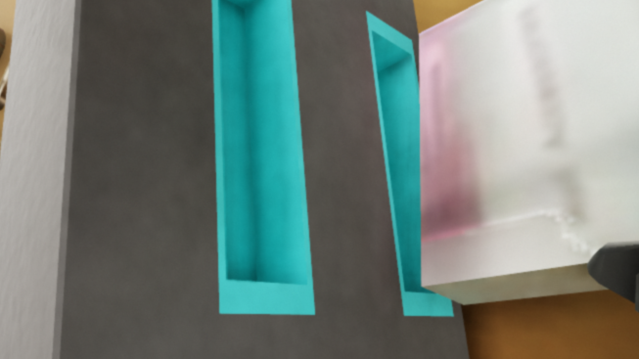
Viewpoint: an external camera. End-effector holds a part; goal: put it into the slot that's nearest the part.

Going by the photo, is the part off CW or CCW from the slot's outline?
It's off 11° CW.
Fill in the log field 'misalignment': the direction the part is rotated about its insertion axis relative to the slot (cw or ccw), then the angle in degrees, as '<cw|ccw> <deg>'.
cw 11
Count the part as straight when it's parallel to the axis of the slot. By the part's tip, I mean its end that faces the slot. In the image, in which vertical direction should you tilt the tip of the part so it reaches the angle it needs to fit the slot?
Down
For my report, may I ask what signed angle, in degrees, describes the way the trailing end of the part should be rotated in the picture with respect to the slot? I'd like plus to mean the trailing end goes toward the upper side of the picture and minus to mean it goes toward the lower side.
+2°
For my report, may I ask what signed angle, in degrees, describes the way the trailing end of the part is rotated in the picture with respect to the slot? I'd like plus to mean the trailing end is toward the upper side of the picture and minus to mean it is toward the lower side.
-2°
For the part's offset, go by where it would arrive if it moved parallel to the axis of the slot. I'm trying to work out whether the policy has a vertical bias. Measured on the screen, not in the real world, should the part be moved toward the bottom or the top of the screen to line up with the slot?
Top
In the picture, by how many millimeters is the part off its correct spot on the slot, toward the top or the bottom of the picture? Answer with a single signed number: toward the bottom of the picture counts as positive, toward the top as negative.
+3.4 mm
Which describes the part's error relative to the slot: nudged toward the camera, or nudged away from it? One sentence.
It's nudged away from the camera.
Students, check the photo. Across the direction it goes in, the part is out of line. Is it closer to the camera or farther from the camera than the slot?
Farther
